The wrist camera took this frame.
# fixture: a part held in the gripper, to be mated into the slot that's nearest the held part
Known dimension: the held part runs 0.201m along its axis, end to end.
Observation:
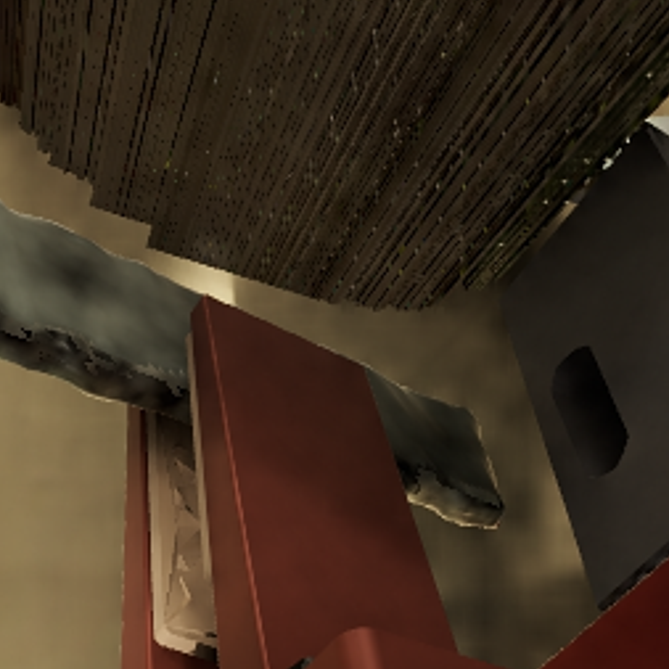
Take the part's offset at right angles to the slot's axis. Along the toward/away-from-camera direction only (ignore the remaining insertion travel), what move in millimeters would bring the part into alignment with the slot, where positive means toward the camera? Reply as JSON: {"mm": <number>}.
{"mm": 13.2}
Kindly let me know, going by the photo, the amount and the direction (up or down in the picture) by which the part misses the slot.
Down, 13.8 mm
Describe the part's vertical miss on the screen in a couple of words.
Too far down
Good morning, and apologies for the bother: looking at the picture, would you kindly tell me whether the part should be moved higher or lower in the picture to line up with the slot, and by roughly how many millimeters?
Higher, by 13.8 mm
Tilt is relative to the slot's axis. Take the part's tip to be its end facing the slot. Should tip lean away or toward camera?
toward
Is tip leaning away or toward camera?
away
